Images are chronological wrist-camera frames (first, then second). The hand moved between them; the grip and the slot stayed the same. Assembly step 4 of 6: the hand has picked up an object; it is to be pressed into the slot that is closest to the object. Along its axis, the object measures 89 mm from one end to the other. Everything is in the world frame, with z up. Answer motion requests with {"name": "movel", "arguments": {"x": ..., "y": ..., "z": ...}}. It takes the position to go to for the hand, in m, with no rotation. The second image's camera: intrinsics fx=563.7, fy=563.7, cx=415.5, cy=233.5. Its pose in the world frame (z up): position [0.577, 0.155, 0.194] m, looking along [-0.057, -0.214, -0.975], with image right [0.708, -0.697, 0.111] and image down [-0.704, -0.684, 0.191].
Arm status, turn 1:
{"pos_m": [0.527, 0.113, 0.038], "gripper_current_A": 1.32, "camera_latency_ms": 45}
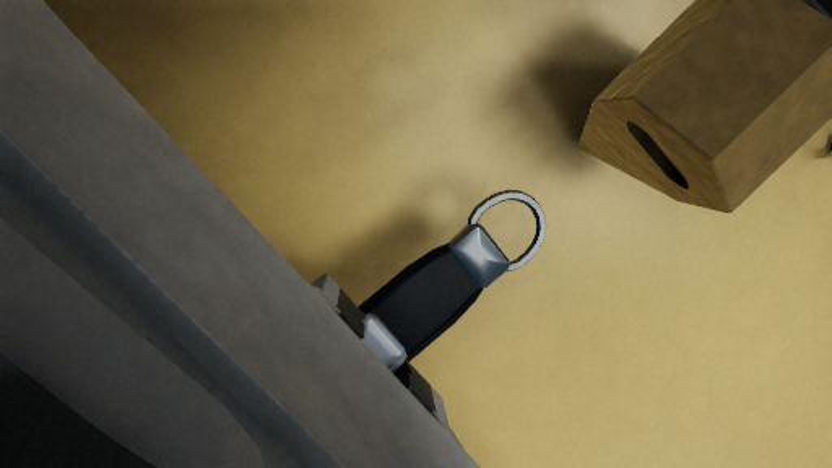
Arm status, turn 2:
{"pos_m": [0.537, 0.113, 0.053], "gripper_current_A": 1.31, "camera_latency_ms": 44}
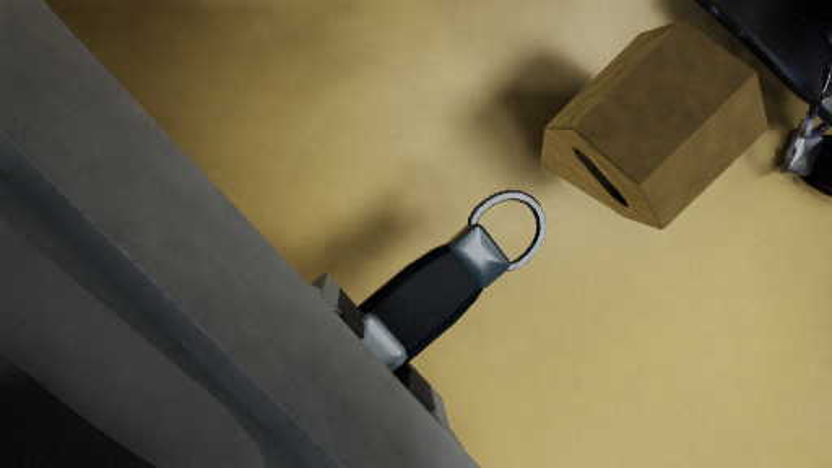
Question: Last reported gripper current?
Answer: 1.31 A
